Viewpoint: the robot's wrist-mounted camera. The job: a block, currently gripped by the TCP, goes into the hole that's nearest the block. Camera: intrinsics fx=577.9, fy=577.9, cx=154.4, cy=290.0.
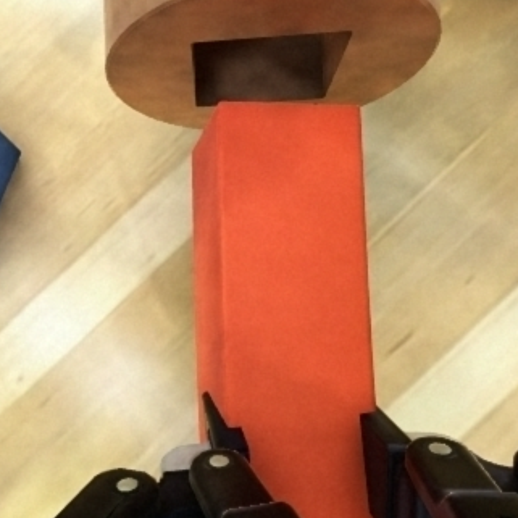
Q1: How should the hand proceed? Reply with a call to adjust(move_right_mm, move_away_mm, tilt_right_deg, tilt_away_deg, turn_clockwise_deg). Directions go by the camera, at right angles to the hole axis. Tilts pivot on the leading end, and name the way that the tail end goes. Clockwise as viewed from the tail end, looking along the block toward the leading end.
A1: adjust(-0.2, -0.9, 0, 0, -13)
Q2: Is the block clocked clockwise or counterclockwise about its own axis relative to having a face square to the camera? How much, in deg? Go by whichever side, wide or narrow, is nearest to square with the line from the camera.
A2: Clockwise, 19°
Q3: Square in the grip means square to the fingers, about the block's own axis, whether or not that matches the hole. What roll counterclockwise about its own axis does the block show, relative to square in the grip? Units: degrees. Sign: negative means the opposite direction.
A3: -7
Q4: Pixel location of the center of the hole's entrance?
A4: [264, 73]
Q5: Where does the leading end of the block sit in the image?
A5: [268, 129]
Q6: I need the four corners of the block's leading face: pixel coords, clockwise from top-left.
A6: [218, 99], [362, 103], [306, 152], [190, 150]
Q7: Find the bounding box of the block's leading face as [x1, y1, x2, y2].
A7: [190, 99, 362, 152]
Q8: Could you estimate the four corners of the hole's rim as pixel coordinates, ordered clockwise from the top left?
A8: [190, 42], [355, 29], [324, 98], [195, 107]
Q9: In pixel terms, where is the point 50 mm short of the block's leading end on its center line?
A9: [275, 309]
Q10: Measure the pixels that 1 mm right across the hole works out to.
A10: 3.7
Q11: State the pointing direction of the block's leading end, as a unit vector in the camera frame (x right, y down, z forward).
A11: [-0.02, -1.00, 0.09]
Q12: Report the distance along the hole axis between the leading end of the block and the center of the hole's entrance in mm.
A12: 15.8 mm
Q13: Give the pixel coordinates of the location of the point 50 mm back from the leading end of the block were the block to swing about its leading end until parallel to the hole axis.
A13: [276, 308]
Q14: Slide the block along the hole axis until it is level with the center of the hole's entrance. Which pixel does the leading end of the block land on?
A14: [265, 75]
